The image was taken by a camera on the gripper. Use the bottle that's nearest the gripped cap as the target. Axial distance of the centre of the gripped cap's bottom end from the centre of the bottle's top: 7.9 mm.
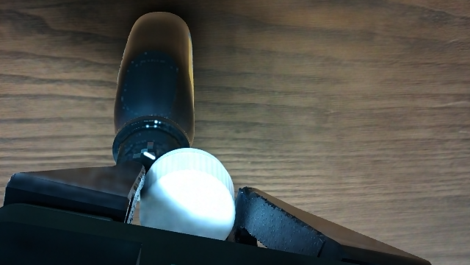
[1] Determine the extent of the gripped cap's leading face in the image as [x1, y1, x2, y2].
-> [144, 147, 229, 225]
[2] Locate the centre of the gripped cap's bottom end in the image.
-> (187, 187)
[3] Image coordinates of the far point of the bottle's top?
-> (148, 203)
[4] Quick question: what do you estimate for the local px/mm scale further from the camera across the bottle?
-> 2.3
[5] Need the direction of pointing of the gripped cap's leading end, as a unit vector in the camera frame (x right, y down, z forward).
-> [-0.09, -0.32, 0.94]
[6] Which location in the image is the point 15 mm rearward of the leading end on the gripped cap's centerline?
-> (187, 207)
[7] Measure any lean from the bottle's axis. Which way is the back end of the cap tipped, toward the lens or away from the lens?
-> Toward the lens
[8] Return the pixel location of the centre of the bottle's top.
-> (148, 177)
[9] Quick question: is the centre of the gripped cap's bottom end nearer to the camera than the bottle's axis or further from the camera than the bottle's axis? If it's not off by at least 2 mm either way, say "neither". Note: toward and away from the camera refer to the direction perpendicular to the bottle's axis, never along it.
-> nearer
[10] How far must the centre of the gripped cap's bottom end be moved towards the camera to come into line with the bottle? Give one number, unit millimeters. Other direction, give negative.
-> -2.5
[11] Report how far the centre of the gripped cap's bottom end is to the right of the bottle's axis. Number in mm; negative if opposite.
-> 13.5
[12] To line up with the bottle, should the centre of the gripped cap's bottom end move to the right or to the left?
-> left
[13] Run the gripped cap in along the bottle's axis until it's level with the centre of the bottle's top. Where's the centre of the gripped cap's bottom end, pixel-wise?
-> (187, 173)
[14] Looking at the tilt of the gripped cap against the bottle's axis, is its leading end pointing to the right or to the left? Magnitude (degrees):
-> 1° right
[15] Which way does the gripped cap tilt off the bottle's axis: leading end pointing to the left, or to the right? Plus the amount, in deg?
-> 1° right
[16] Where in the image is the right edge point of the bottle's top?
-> (183, 178)
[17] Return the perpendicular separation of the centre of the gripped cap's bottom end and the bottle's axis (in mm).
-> 13.7
